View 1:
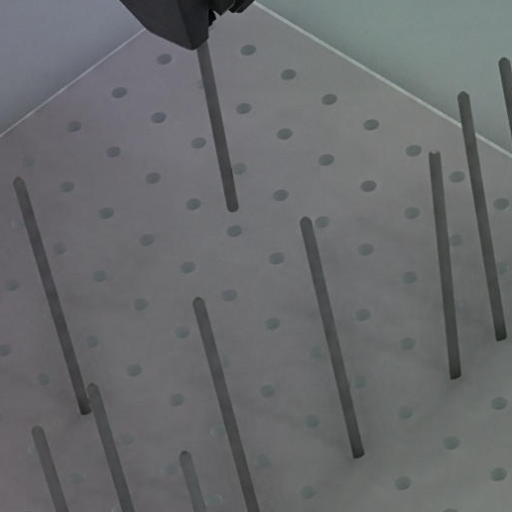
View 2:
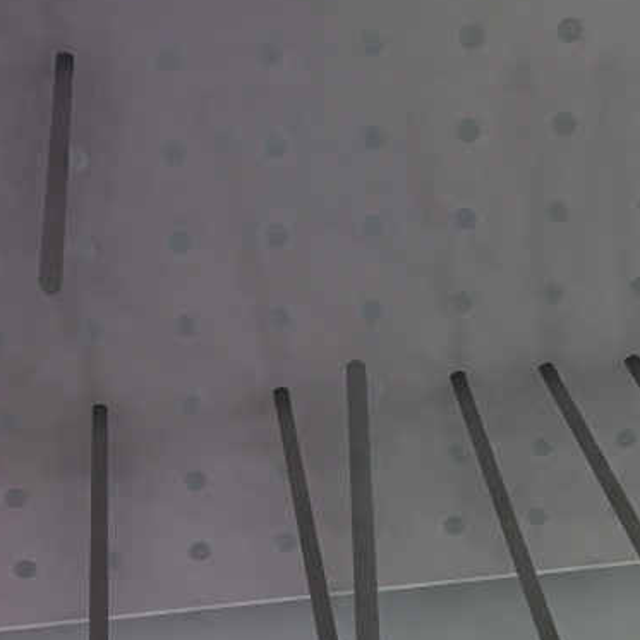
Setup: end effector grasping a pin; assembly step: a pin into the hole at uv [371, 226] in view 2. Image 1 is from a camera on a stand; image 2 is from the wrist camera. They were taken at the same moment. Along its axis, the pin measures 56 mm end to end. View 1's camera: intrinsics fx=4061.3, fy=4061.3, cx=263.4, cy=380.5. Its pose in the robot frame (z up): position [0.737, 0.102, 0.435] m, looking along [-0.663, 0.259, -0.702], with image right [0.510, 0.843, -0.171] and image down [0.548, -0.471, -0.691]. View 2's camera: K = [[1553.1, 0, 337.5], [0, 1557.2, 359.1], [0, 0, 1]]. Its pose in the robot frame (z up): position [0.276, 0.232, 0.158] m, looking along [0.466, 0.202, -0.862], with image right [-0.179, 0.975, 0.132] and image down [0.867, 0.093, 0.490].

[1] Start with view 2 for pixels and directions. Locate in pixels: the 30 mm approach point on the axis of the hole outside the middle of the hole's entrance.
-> (423, 371)

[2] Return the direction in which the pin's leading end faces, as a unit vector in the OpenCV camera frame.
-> [-0.02, -0.68, 0.74]

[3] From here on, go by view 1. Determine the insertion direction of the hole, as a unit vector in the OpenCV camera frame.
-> [0.17, 0.69, 0.70]

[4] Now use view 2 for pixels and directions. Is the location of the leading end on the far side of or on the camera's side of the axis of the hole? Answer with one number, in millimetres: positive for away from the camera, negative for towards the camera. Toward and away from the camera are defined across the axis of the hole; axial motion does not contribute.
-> -4.4

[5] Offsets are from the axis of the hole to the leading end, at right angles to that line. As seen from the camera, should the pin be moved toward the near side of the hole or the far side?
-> far

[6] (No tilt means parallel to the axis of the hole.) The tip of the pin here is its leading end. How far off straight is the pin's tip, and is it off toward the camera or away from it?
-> 11°, toward the camera

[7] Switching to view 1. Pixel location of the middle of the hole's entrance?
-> (315, 352)

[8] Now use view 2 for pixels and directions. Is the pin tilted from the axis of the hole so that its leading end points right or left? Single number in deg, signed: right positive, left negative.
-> 10

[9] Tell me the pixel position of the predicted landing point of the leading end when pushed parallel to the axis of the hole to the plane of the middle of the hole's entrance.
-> (310, 205)

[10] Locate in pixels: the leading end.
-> (355, 363)

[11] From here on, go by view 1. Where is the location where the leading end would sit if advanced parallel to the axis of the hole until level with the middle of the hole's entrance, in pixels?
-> (272, 368)

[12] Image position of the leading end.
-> (233, 209)

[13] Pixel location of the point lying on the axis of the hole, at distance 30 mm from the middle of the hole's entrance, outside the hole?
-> (281, 207)

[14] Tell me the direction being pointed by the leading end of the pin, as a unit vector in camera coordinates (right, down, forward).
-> [0.10, 0.51, 0.86]

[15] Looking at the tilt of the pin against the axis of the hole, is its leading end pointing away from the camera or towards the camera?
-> away
